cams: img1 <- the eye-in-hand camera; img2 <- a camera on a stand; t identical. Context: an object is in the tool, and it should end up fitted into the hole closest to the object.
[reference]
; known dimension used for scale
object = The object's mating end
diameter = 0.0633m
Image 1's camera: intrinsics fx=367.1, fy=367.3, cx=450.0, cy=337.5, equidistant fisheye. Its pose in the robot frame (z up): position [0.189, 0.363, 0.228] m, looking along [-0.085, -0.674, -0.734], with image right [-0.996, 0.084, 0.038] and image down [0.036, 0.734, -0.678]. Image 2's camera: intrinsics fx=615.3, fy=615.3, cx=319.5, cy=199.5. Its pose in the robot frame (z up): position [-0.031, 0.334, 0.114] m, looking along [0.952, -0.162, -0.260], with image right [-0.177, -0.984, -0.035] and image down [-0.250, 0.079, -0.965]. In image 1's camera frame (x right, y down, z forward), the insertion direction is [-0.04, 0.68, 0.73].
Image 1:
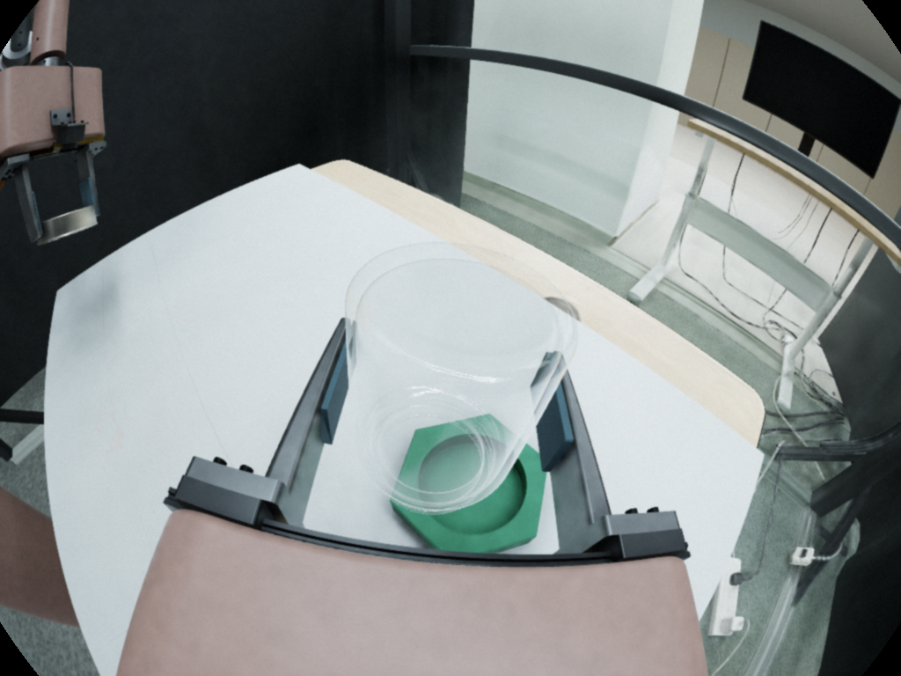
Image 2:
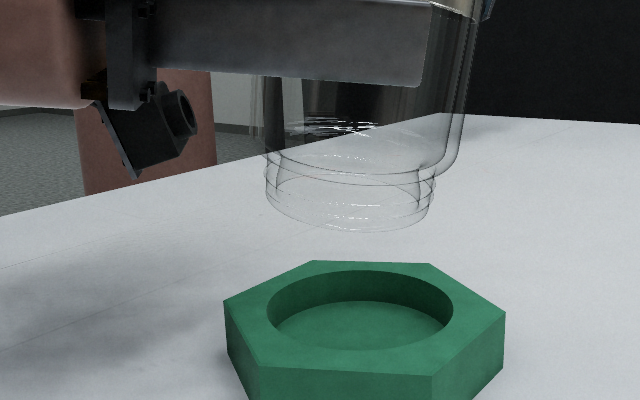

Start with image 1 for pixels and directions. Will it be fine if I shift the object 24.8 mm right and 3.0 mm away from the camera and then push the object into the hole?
Not yet. Tilt the object's tail end 6° left and 7° towards the camera, pivoting on its bottom. Then make that move, and slide it straight in.
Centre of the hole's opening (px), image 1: [472, 481]
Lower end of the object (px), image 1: [429, 460]
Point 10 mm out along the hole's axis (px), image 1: [474, 475]
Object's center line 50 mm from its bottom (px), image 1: [443, 399]
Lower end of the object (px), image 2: [346, 200]
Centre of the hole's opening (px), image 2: [358, 304]
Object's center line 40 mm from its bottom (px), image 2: [358, 94]
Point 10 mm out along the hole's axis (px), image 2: [358, 277]
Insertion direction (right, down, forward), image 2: [0.04, 0.96, 0.26]
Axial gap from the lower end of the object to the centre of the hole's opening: 31.2 mm
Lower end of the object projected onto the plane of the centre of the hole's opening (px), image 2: [348, 277]
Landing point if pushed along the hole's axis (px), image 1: [430, 481]

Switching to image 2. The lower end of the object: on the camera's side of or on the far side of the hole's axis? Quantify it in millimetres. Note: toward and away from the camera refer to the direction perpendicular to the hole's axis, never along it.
Far side, 24.7 mm
